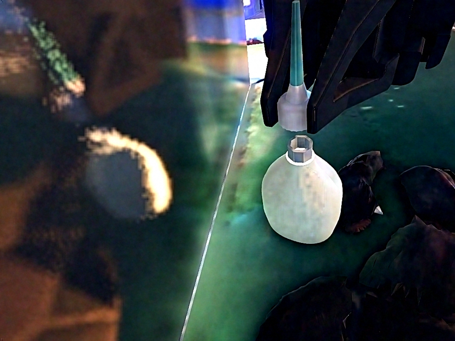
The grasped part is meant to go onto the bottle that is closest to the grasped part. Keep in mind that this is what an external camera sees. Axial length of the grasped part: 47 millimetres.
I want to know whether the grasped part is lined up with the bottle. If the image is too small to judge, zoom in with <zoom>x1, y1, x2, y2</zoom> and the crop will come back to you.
<zoom>200, 0, 390, 190</zoom>
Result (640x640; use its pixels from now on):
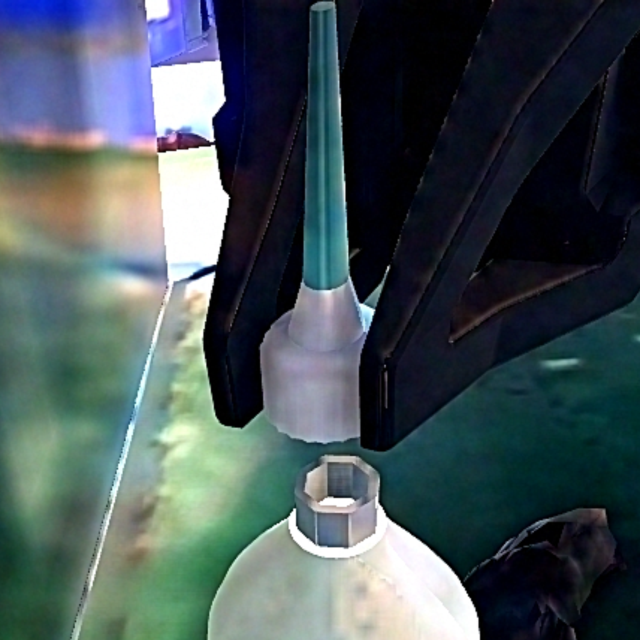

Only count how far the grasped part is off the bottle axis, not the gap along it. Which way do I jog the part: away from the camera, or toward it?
away

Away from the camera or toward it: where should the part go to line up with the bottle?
Away from it

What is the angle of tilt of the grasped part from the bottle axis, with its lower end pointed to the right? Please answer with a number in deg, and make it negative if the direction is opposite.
0

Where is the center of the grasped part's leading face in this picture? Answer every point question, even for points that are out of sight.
(327, 402)

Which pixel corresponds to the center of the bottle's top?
(336, 483)

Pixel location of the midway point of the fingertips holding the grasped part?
(293, 400)

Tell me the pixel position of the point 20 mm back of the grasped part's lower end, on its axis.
(325, 265)

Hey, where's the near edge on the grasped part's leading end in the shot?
(327, 445)

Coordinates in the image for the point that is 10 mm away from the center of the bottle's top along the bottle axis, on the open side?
(336, 431)

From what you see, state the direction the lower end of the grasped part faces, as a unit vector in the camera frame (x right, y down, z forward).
[0.20, 0.63, 0.75]

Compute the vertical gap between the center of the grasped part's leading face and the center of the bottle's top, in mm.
17

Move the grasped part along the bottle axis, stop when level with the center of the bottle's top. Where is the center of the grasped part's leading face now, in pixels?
(329, 495)
